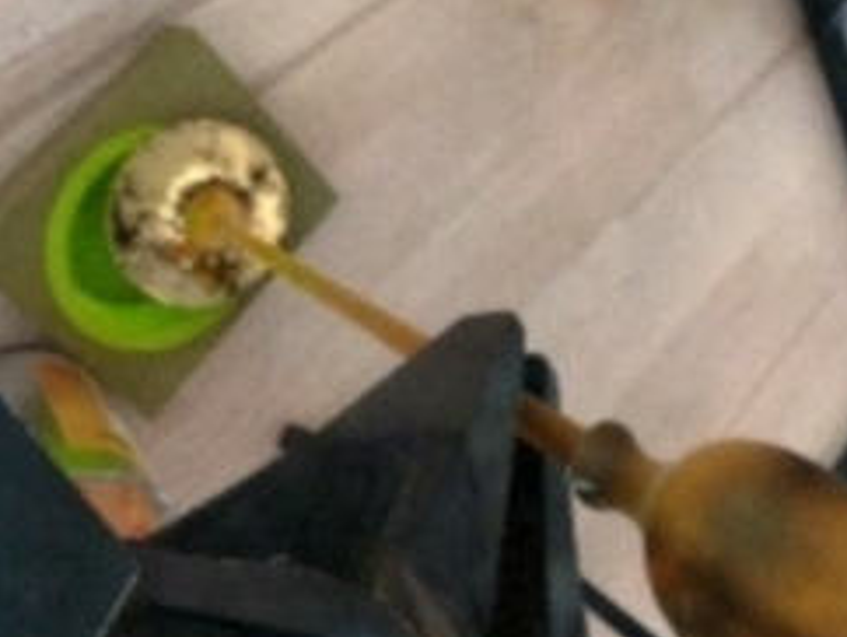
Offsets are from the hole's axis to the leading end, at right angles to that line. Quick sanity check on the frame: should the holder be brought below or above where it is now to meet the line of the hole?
Below

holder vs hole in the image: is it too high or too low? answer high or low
high

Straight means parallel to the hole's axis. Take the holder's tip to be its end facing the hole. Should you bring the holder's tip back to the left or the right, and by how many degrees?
The left, 6°

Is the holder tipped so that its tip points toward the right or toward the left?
Its tip points toward the right.

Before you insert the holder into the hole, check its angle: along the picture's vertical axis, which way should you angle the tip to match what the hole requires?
Up

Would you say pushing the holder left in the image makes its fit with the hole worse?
No

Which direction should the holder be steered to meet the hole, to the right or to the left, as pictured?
It should be steered to the left.
